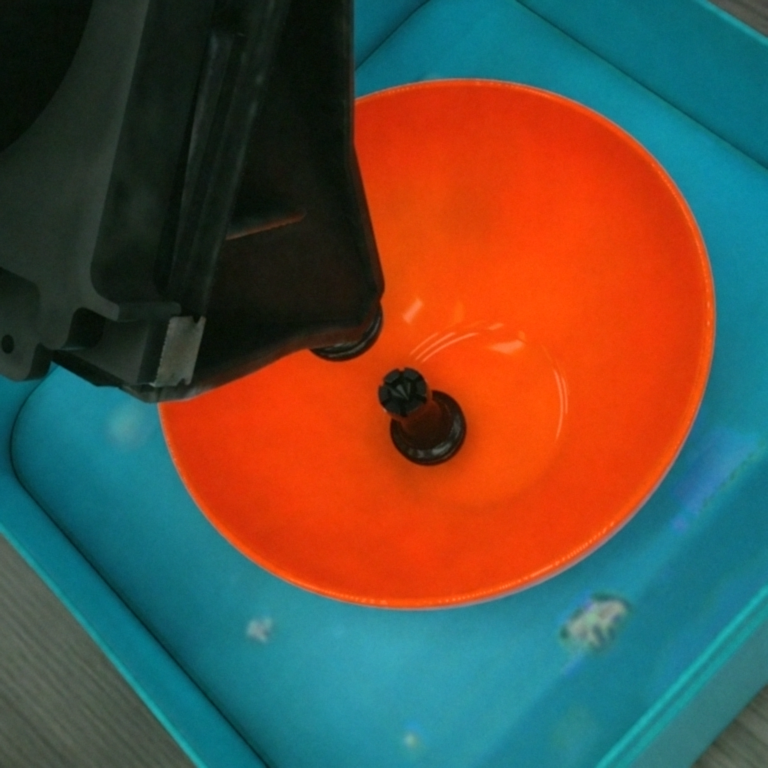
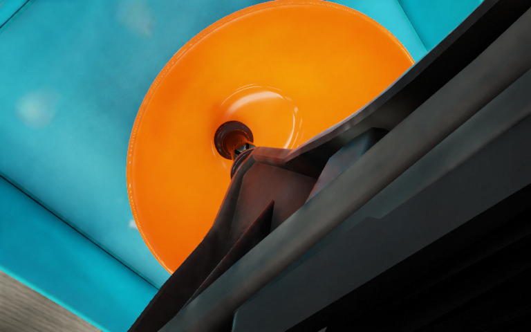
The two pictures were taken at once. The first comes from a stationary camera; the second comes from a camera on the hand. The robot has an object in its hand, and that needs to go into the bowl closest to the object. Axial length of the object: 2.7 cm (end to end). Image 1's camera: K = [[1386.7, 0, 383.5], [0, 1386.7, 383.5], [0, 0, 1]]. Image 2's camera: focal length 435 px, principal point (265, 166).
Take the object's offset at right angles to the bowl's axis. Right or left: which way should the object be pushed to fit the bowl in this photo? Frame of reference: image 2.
It should be pushed to the right.
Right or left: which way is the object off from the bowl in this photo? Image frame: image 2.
It's off to the left.
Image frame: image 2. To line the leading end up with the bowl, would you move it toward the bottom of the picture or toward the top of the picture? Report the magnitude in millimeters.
Down, 2 mm
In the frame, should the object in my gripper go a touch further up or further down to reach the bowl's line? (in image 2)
down
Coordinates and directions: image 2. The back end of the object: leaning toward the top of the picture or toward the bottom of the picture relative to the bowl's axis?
Up
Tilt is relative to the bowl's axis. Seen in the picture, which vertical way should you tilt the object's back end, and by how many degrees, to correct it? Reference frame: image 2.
Down, 4°
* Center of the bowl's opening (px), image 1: (420, 323)
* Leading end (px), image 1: (343, 325)
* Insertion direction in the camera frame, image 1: [0.27, 0.37, 0.89]
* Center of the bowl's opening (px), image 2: (296, 171)
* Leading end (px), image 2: (254, 172)
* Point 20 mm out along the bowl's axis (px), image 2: (319, 194)
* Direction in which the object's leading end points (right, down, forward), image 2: [-0.32, -0.27, 0.91]
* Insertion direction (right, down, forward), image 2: [-0.30, -0.34, 0.89]
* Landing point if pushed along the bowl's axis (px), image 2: (253, 170)
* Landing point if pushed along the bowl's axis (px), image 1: (344, 327)
